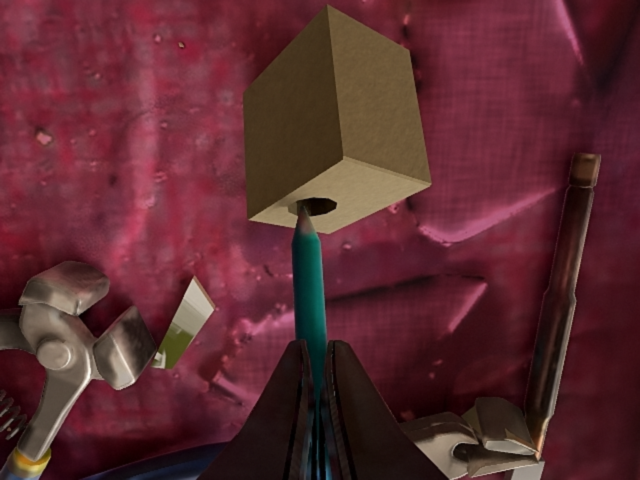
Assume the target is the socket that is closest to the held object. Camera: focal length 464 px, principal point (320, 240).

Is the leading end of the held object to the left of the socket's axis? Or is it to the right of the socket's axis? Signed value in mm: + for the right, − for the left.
-2.3
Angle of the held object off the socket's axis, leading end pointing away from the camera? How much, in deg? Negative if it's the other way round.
0
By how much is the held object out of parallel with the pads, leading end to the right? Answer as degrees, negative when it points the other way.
-2
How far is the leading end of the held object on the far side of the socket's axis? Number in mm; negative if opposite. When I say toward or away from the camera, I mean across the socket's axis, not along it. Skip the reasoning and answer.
-3.0
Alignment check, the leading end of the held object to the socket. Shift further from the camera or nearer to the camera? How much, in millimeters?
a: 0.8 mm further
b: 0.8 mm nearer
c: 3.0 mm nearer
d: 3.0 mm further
d
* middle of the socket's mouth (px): (312, 207)
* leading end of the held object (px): (302, 206)
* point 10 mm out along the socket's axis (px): (315, 246)
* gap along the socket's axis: 0.8 mm
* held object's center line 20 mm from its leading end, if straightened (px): (308, 289)
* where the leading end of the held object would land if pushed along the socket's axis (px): (302, 203)
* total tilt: 1 degree
